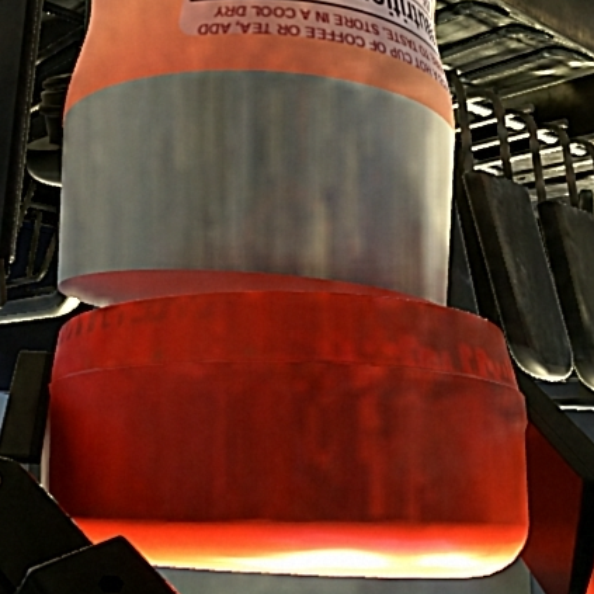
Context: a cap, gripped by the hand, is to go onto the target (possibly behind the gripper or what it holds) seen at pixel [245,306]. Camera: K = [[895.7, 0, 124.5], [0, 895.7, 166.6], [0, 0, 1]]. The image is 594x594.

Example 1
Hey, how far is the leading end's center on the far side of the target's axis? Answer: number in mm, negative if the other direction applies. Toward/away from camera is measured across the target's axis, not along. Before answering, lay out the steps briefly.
Leading end at [273, 340], target at [245, 306]
Gap along the axis ≈ 6.2 mm
Pushed straight on, it lands at [274, 304]
Its miss has a component of 3.9 px to the near side
Scale that way ≈ 0.85 px/mm
Offset = 3.9 / 0.85 = 4.6 mm
Answer: -4.6
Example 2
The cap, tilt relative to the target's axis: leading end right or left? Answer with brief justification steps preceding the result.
Leading end at [273, 340]
30 mm back along its center line: [278, 533]
If it were straight, that would be at [266, 532]
The difference has a component of 11.6 px right
At about 6.48 px/mm, that's 11.6 / 6.48 = 1.8 mm
Its back end leans asin(1.8 / 30) = 3° that way, so its leading end points left
Answer: Left
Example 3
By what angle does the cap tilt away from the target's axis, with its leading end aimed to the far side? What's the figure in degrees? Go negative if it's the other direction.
4
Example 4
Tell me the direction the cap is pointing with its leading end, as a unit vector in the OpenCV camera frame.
[0.04, -0.93, 0.36]
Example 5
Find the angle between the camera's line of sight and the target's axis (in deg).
82°
